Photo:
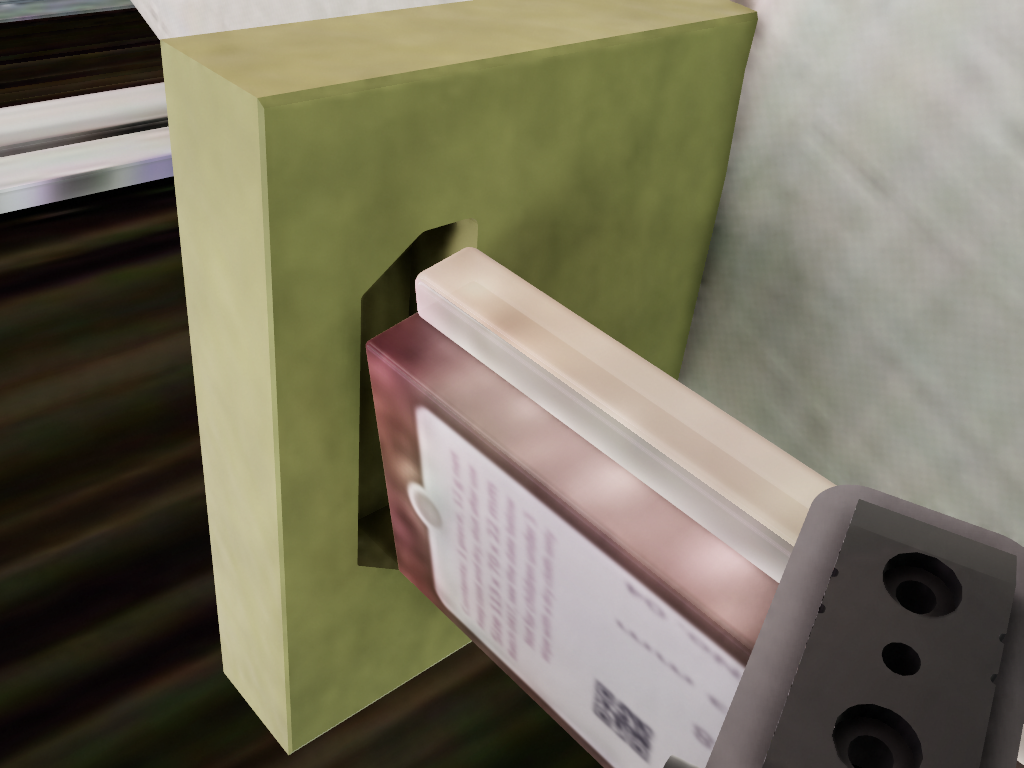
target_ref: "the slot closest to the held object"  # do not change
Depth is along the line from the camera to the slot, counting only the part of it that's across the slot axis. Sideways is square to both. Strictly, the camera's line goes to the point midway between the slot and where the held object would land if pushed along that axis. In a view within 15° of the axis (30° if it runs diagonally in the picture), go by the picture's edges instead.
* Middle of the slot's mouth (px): (413, 420)
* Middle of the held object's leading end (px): (432, 435)
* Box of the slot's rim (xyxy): [357, 218, 476, 568]
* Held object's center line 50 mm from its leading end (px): (666, 629)
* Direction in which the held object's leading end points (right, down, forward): [-0.69, -0.50, 0.53]
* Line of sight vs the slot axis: 51.9 degrees
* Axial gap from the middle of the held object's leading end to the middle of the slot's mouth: 5 mm
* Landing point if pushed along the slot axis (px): (412, 419)
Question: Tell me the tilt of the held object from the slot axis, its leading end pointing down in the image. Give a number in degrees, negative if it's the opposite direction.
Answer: -0.2
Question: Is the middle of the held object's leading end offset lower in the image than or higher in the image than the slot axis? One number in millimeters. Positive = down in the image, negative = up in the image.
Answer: 0
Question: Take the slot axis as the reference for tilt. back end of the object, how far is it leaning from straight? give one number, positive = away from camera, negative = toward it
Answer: +3.3°
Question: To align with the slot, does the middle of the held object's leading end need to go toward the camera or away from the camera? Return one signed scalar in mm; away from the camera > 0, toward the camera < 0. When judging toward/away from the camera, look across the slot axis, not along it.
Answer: 0
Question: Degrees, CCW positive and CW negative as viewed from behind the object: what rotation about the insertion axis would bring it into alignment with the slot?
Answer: -10.9°
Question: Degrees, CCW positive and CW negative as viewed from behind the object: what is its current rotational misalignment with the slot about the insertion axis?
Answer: 10.9°
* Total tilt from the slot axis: 3.3 degrees
